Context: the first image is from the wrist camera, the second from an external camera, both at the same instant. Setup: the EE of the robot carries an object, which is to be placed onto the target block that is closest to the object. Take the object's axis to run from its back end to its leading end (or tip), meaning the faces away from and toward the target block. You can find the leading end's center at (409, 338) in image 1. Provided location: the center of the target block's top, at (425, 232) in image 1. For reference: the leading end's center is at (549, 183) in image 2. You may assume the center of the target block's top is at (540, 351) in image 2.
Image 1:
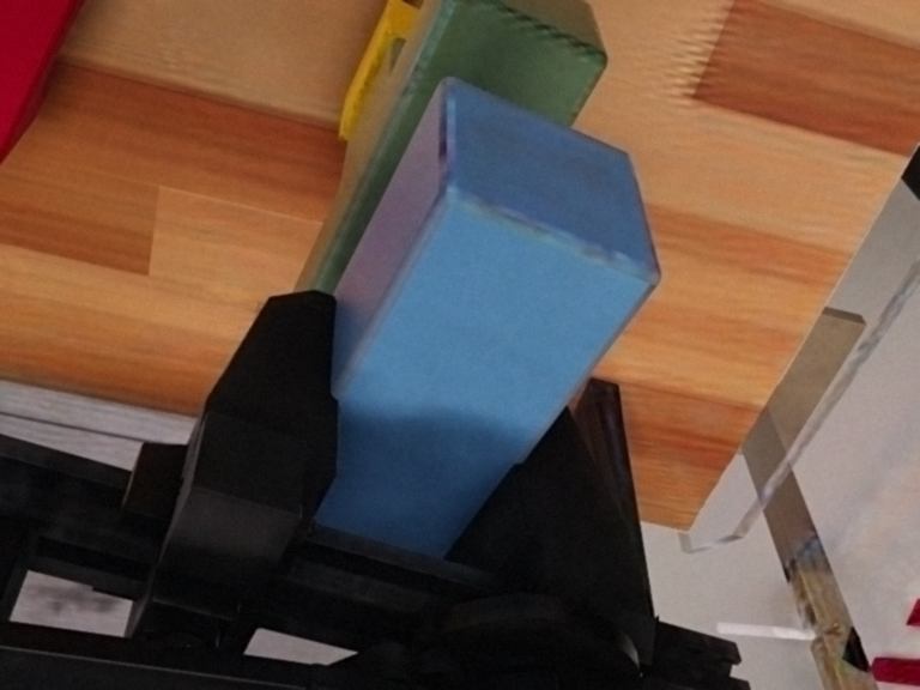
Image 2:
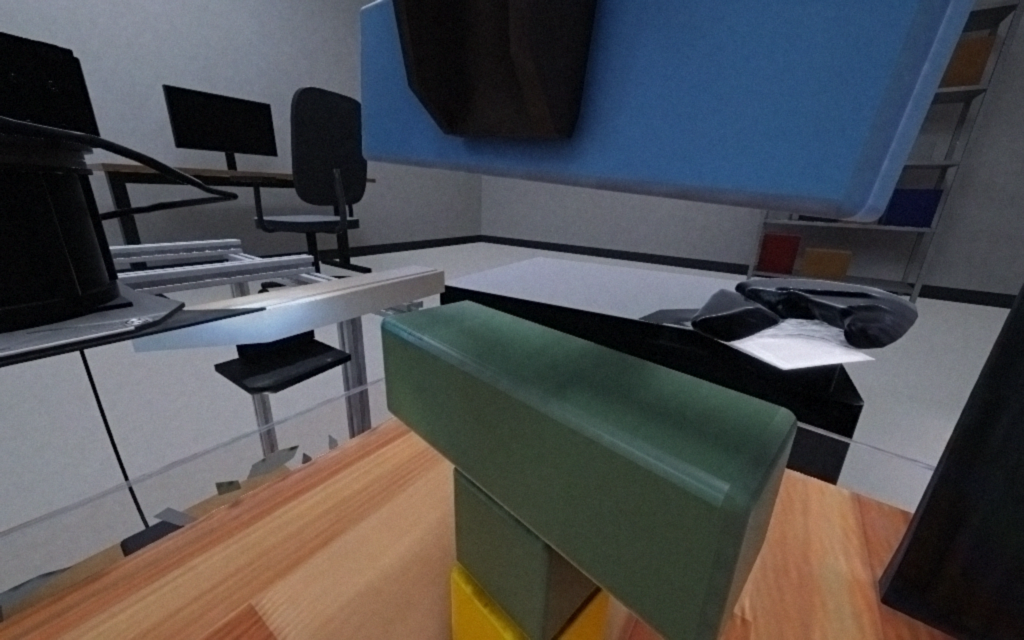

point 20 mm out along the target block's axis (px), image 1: (423, 291)
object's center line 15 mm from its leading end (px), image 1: (407, 404)
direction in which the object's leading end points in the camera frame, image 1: [-0.01, -0.66, 0.75]
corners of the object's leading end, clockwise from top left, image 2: (359, 160), (462, 172), (879, 224), (857, 221)
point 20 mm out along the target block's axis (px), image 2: (546, 256)
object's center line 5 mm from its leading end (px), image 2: (553, 153)
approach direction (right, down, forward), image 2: [-0.03, 0.95, 0.31]
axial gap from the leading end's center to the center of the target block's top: 3.33 cm
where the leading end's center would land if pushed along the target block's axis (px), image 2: (539, 355)
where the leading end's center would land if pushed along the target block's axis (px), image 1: (414, 234)
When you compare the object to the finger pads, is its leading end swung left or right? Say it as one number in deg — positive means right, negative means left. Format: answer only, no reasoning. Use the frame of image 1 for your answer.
0
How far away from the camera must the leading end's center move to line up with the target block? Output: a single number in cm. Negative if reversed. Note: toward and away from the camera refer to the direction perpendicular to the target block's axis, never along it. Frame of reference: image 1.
-0.05
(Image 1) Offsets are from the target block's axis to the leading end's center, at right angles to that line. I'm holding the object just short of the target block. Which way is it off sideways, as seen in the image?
Left.
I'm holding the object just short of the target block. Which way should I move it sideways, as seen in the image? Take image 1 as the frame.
Right.
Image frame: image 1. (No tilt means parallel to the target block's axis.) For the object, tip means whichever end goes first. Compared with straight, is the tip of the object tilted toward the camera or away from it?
The tip is tilted 5° toward the camera.
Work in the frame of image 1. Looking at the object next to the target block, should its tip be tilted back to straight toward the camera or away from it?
Its tip should be tilted back away from the camera.
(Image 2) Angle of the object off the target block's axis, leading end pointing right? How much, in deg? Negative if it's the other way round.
-5
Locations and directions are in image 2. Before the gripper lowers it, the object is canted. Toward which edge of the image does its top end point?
Right
